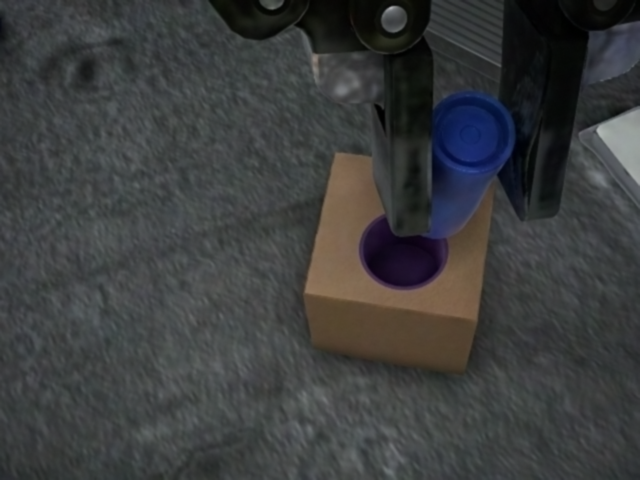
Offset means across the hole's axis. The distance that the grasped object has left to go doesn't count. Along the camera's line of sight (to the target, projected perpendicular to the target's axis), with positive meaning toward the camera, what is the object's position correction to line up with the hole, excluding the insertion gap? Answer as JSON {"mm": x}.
{"mm": 5.2}
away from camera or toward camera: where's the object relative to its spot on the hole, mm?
away from camera, 5.2 mm
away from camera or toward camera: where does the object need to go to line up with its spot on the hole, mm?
toward camera, 5.2 mm
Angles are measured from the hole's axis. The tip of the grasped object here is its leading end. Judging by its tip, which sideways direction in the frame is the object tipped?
Left
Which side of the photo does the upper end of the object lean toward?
The right.
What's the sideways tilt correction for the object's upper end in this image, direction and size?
Left, 6°
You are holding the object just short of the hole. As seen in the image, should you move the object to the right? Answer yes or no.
No
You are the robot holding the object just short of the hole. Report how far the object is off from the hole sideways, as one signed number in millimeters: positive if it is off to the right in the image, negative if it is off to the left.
+6.4 mm
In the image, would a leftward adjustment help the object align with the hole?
Yes
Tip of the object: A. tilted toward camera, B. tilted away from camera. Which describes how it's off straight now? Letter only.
B
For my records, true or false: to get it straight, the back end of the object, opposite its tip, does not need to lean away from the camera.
False
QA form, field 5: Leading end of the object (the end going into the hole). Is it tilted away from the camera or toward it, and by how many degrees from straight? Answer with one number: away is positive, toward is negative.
12°
